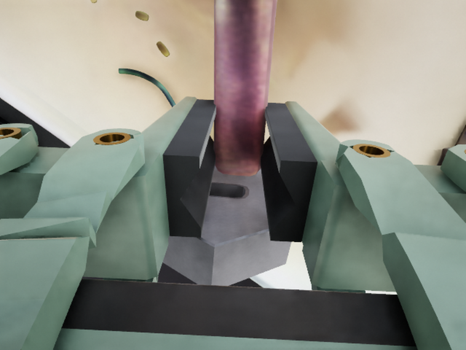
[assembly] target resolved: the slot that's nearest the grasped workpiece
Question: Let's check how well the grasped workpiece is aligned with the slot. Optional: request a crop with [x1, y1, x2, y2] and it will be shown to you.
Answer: [110, 0, 400, 290]
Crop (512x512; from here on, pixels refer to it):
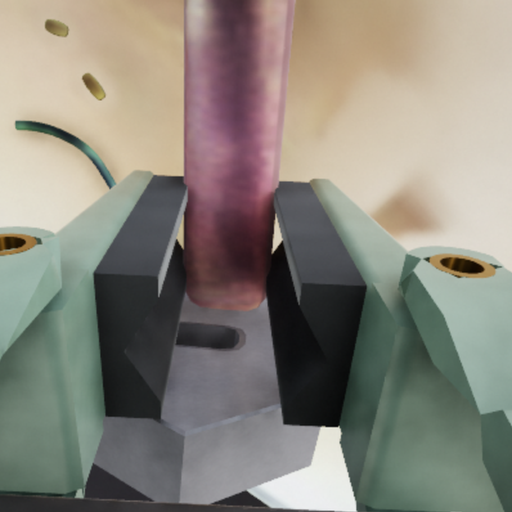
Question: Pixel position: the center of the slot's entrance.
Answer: (197, 335)
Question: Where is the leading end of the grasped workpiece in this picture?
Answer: (227, 306)
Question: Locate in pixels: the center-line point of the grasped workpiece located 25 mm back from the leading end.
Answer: (232, 194)
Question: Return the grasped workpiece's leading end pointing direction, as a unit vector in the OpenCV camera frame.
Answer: [-0.03, 0.88, 0.47]
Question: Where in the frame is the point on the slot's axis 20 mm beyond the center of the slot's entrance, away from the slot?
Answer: (204, 254)
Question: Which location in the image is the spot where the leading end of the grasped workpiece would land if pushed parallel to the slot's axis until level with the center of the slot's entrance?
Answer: (224, 336)
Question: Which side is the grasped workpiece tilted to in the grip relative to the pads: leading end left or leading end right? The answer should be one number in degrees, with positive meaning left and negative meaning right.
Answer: -1
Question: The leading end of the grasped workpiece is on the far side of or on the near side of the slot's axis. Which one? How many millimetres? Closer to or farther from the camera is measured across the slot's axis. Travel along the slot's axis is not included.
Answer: Far side, 0.5 mm
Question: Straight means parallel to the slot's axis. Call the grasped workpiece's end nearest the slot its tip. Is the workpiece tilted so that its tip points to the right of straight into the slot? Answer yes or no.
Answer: yes
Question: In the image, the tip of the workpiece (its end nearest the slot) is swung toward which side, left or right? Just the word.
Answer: right
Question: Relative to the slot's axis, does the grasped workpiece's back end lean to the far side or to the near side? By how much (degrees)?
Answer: Far side, 1 degree
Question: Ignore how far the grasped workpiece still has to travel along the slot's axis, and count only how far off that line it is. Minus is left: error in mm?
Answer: 6.1 mm
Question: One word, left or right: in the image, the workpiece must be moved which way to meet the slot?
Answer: left
